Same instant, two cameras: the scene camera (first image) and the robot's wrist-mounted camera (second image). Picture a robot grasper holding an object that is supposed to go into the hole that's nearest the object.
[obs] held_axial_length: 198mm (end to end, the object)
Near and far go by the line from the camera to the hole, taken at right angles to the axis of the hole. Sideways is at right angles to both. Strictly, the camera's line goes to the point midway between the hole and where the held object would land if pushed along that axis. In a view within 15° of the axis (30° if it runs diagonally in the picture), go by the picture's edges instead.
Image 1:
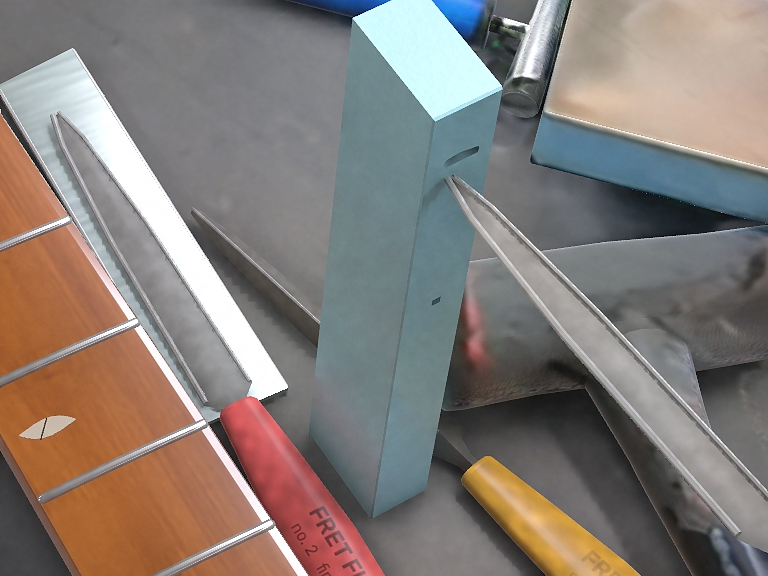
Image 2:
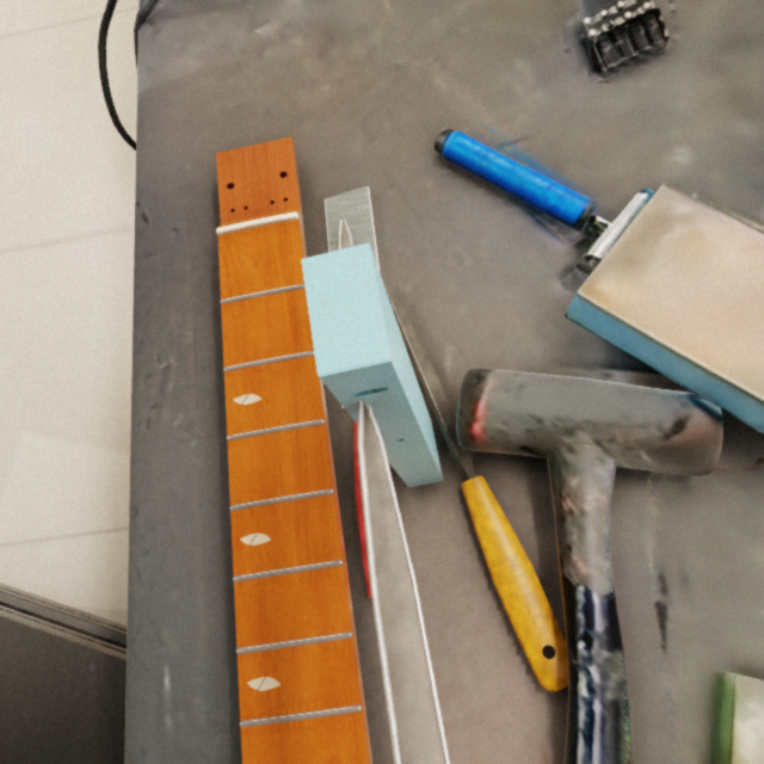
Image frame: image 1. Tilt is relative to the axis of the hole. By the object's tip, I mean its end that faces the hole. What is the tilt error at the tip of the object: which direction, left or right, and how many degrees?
Left, 3°
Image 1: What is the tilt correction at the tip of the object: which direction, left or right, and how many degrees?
Right, 3°
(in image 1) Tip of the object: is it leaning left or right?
Left.
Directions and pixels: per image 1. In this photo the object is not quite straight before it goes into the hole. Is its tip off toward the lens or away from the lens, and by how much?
Away from the lens, 5°
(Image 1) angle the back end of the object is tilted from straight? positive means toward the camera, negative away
+5°
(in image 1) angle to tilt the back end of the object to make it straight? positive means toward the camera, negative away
-5°
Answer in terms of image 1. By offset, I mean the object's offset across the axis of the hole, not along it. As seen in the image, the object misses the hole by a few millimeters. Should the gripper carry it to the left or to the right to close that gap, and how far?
To the right, 4.6 mm
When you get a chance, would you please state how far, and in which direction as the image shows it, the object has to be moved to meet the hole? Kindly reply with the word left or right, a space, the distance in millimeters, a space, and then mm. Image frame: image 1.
right 4.6 mm
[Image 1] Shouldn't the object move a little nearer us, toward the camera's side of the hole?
Yes
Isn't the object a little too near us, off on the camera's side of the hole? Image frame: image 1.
No
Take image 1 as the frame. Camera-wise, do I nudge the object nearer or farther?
nearer
